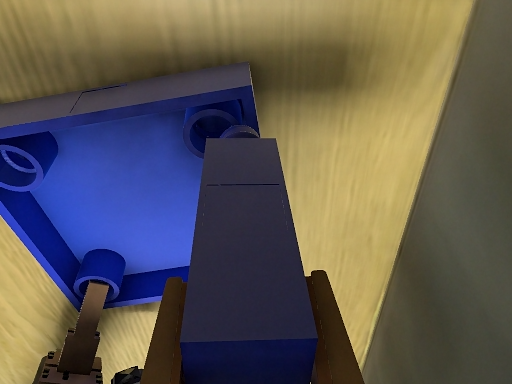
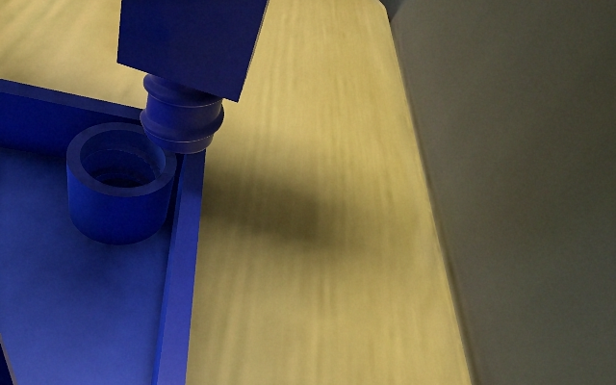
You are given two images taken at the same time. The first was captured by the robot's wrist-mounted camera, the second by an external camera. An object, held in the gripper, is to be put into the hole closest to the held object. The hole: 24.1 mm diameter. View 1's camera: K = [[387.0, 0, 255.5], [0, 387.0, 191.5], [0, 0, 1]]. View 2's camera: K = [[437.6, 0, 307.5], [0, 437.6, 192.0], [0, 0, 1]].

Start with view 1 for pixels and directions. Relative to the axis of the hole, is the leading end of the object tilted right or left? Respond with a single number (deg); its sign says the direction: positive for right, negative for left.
1
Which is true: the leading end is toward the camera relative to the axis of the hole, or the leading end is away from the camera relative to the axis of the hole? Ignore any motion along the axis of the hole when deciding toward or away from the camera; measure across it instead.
Toward
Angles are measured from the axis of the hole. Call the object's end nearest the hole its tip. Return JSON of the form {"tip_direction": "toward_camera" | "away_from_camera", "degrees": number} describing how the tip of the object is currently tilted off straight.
{"tip_direction": "away_from_camera", "degrees": 7}
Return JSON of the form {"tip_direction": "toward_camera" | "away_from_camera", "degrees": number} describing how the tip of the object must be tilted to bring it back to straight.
{"tip_direction": "toward_camera", "degrees": 7}
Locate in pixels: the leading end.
(240, 142)
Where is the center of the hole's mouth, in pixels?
(212, 136)
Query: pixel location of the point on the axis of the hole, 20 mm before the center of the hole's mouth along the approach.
(212, 157)
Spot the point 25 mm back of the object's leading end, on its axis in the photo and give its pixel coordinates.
(241, 168)
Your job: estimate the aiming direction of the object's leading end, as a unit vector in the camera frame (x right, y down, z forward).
[-0.05, -0.55, 0.83]
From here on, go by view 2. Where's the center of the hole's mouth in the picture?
(124, 157)
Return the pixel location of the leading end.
(178, 132)
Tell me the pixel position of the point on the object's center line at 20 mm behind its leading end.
(189, 74)
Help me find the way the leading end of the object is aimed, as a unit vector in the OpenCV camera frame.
[-0.34, 0.71, 0.61]
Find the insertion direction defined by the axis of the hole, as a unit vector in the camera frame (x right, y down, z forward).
[-0.35, 0.63, 0.69]
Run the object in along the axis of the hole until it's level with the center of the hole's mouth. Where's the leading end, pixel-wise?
(172, 162)
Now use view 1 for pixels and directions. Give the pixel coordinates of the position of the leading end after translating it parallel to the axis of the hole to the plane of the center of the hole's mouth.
(239, 129)
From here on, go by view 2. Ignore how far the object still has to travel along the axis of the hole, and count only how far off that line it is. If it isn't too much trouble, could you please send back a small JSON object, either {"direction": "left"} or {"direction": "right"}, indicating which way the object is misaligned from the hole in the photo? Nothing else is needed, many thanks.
{"direction": "right"}
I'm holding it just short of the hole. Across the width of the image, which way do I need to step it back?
To the left.
